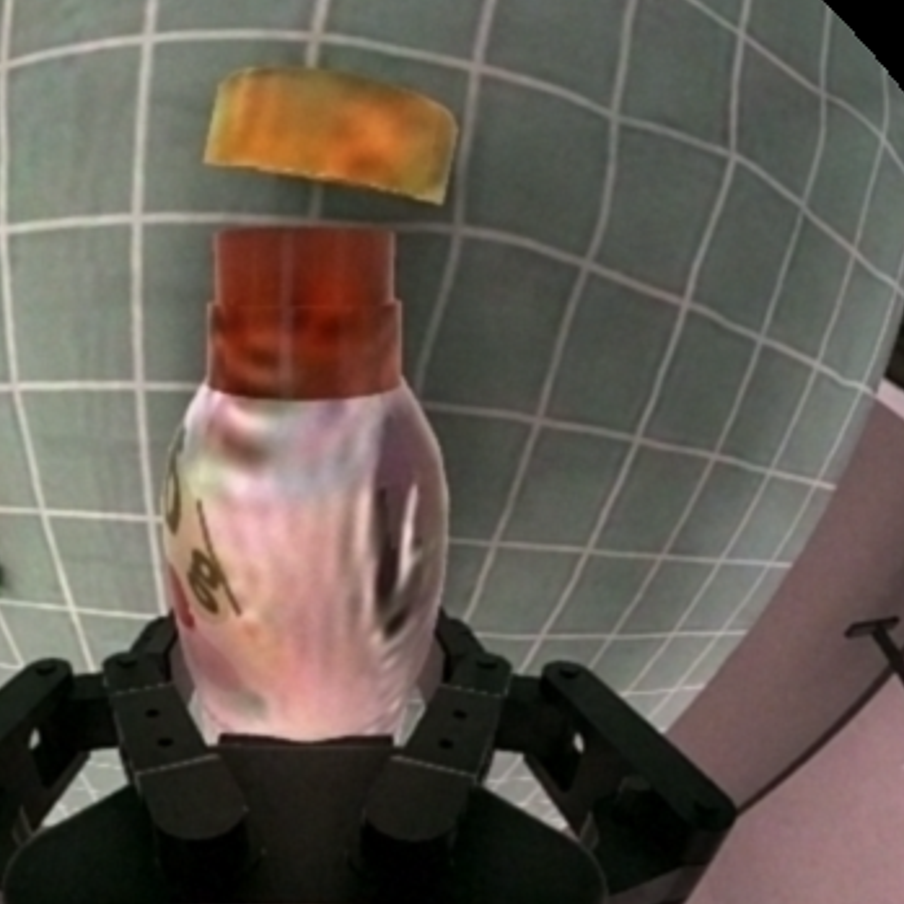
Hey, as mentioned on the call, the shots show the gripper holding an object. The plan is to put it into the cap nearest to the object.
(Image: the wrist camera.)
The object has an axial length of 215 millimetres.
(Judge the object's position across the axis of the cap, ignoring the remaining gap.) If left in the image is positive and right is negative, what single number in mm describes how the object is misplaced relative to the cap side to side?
+1.8 mm
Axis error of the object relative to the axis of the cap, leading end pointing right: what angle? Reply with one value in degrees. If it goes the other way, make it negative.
-10
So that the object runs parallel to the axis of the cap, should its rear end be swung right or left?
left
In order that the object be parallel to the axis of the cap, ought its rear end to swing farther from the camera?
yes
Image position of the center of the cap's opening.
(323, 177)
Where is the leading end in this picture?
(304, 229)
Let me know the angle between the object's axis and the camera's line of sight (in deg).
86
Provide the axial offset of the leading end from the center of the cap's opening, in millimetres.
10.9
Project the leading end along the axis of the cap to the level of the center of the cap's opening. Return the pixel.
(313, 176)
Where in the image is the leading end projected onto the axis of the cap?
(313, 233)
